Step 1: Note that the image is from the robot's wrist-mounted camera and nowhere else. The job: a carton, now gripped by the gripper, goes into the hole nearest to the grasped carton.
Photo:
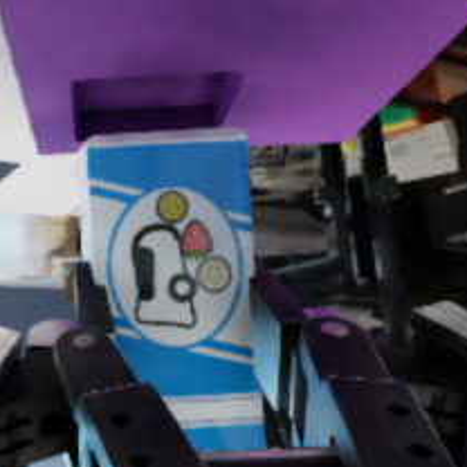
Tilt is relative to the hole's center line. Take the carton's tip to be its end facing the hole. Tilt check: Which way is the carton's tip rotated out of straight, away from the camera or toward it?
The tip is rotated 15° toward the camera.
